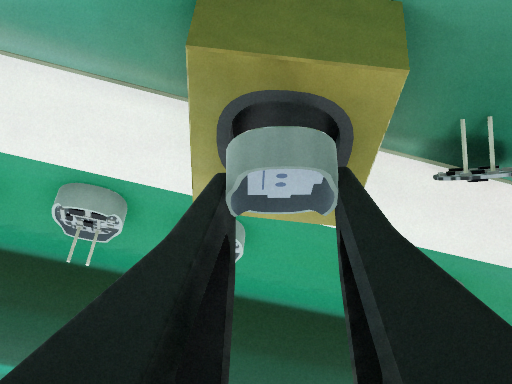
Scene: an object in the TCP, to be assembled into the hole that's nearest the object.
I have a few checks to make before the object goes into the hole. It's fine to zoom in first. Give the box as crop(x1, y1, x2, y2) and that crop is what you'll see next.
crop(100, 0, 380, 280)
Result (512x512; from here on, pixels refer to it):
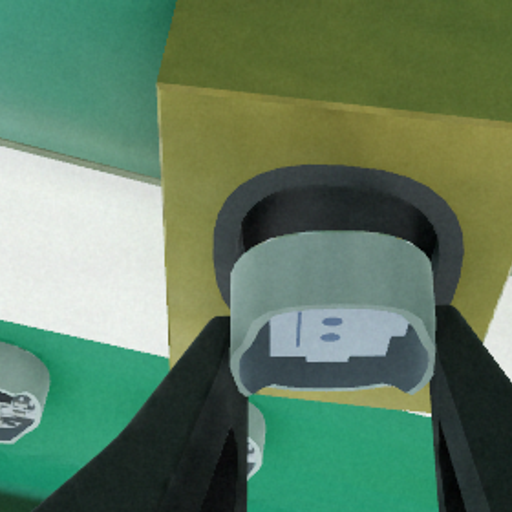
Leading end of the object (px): (329, 283)
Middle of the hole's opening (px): (335, 267)
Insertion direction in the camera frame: [0.09, -0.81, 0.59]
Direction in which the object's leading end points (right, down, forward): [-0.01, -0.93, 0.37]
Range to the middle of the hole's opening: 14.5 cm
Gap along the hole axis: 12.4 mm
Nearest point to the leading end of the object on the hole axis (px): (330, 336)
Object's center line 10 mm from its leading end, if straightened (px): (324, 346)
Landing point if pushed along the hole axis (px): (335, 212)

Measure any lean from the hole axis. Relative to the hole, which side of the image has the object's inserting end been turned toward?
Left

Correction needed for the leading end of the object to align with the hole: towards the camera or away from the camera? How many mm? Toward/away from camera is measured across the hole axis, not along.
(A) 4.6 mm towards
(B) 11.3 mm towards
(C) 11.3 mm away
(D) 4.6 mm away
C

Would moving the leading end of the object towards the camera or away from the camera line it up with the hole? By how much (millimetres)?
11.3 mm away

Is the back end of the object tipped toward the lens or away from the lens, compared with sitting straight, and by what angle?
Away from the lens, 14.2°

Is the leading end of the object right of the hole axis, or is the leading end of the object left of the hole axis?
Left

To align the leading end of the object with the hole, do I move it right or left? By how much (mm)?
0.6 mm right
